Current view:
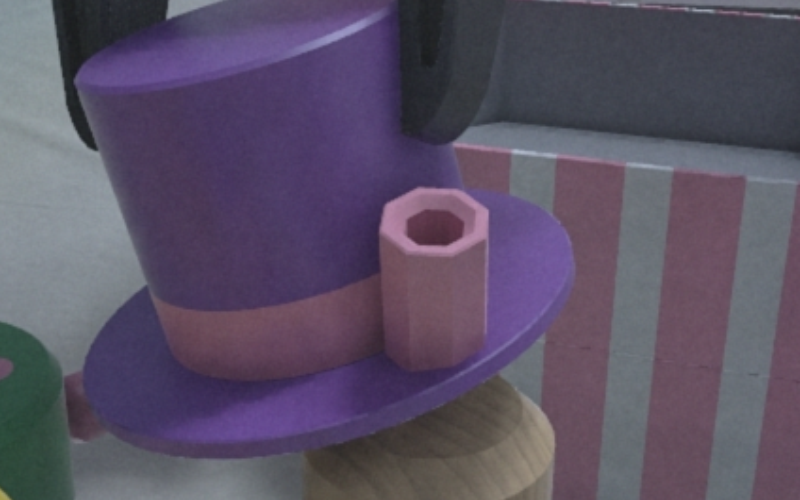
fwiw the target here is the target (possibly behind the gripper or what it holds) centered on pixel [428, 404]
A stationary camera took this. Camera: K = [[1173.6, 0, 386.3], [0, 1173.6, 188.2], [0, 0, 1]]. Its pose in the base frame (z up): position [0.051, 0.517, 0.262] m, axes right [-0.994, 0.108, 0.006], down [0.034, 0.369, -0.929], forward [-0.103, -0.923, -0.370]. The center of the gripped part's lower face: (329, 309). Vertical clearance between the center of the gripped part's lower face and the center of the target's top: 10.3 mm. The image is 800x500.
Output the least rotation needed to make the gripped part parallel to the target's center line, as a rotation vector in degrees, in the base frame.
[-2, -14, 0]
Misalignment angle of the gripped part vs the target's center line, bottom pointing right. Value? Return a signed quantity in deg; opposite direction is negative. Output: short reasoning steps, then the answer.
Bottom at (329, 309)
30 mm back along its center line: (275, 129)
If it were straight, that would be at (327, 124)
The difference has a component of 52.2 px left
At about 6.93 px/mm, that's 52.2 / 6.93 = 7.5 mm
Its back end leans asin(7.5 / 30) = 14° that way, so its bottom points right
=> 14
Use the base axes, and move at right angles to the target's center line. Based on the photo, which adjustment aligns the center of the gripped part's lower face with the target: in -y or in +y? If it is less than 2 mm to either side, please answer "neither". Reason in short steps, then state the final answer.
Move right ≈ 15.0 mm, along [-0.99, 0.10, 0.00]
Move away from the camera ≈ -10.5 mm, along [-0.10, -0.99, 0.00]
y: 15.0 × 0.1 + -10.5 × -0.99 = 11.9 mm
=> +y
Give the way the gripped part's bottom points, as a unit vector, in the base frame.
[-0.25, 0.04, -0.97]
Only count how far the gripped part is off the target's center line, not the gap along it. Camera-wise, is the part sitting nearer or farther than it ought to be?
farther
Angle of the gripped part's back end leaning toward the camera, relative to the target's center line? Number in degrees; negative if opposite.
-1
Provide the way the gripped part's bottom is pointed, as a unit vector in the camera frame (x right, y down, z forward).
[0.25, 0.90, 0.35]
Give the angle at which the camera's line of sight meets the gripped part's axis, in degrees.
65°
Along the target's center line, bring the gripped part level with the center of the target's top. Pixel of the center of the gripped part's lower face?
(330, 367)
